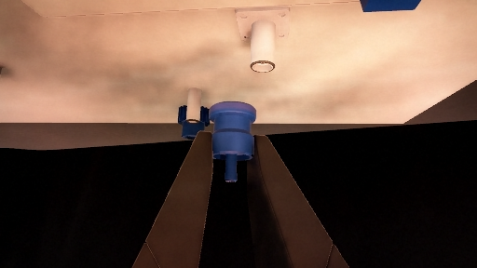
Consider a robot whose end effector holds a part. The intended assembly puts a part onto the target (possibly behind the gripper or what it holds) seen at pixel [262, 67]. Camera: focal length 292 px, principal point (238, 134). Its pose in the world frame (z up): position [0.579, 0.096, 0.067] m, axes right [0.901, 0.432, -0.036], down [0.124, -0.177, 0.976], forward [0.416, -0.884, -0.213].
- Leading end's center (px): (232, 109)
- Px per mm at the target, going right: 3.0
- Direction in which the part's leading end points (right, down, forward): [0.02, -0.96, 0.27]
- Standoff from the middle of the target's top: 17 mm
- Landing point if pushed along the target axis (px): (235, 59)
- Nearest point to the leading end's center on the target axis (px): (261, 115)

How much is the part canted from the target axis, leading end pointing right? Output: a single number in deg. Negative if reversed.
-1

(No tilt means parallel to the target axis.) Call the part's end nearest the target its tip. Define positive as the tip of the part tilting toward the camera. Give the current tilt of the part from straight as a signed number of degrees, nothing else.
-3

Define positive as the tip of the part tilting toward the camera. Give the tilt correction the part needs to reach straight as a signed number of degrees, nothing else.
3

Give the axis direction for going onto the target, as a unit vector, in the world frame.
[0.00, 0.00, -1.00]

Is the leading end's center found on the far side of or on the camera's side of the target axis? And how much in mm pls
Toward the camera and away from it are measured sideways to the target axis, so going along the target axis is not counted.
Camera's side, 6 mm

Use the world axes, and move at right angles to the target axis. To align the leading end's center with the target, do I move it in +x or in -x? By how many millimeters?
+x, 11 mm

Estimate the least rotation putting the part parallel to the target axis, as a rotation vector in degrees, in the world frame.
[3, 1, 0]
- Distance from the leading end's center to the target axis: 11 mm
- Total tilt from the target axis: 4 degrees
